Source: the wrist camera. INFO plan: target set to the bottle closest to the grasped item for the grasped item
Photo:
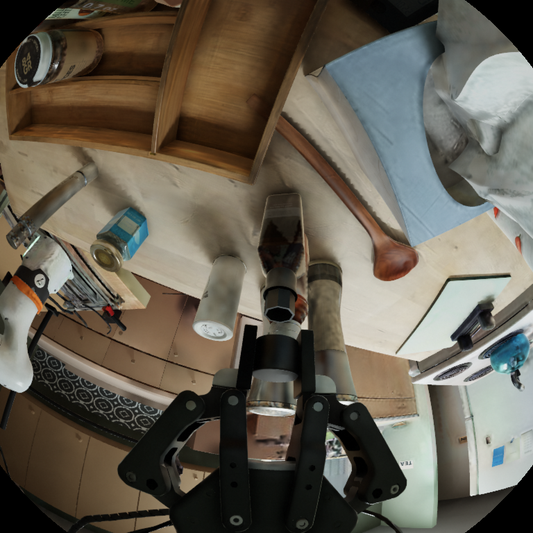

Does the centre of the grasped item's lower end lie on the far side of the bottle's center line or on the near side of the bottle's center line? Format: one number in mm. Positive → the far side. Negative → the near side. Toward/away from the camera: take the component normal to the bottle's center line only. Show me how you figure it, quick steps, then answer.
Leading end at (276, 344), bottle at (278, 315)
Gap along the axis ≈ 28.5 mm
Pushed straight on, it lands at (279, 305)
Its miss has a component of 9.9 px to the near side
Scale that way ≈ 0.82 px/mm
Offset = 9.9 / 0.82 = 12.1 mm
Answer: -12.1

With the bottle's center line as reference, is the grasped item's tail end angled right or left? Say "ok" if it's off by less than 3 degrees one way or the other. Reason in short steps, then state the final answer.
Leading end at (276, 344)
20 mm back along its center line: (274, 376)
If it were straight, that would be at (274, 375)
The difference has a component of 0.2 px right
At about 1.83 px/mm, that's 0.2 / 1.83 = 0.1 mm
Its tail end leans asin(0.1 / 20) = 0° that way
Answer: ok

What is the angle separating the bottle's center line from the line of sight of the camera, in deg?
57

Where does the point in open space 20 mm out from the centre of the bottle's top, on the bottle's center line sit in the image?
(277, 340)

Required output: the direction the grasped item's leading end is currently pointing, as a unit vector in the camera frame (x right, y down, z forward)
[0.09, -0.72, 0.69]

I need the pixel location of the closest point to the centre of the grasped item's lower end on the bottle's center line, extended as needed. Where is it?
(276, 352)

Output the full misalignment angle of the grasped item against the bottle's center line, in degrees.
1
